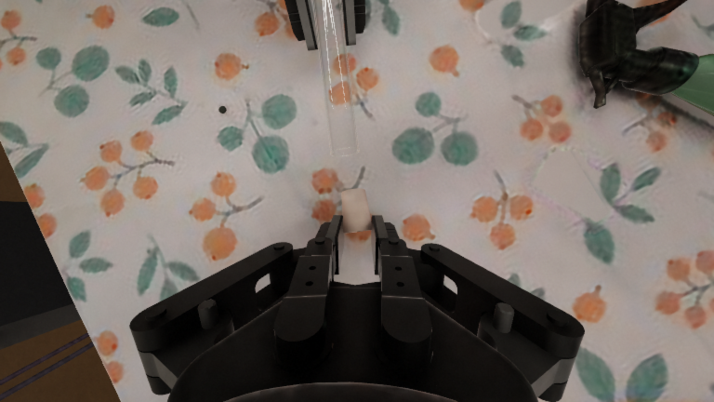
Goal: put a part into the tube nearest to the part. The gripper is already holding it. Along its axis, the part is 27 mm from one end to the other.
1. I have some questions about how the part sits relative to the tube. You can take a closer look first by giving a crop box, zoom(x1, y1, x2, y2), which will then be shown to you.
zoom(290, 110, 420, 240)
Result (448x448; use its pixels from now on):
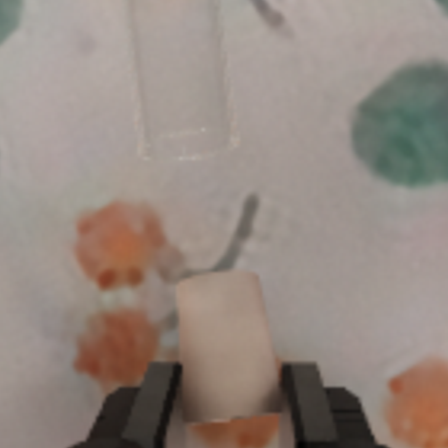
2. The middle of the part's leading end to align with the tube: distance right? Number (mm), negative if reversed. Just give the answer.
-2.5
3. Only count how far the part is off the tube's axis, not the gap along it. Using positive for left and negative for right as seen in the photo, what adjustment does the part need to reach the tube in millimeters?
+2.5 mm
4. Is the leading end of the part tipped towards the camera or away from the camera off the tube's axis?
away
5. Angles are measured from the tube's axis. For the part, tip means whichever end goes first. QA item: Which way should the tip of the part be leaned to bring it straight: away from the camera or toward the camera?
The tip should be leaned 5° toward the camera.
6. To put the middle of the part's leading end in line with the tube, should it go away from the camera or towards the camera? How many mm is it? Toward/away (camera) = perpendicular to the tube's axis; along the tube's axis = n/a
Unclear from this view: probably between 2.0 mm towards and 8.0 mm away. I'd look again from closer, or from another side.
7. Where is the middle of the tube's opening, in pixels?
(188, 148)
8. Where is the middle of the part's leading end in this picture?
(217, 278)
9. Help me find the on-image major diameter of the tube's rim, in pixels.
88 px
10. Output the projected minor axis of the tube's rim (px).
23 px
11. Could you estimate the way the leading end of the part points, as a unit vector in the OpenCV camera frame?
[-0.12, -0.98, 0.14]
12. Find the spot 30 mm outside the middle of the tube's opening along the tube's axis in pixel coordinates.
(207, 301)
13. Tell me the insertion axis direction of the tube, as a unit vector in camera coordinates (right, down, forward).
[-0.12, -0.99, 0.06]
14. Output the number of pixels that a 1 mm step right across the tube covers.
5.2
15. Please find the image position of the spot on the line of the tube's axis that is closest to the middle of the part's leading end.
(204, 280)
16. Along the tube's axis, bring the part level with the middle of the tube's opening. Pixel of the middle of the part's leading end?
(201, 147)
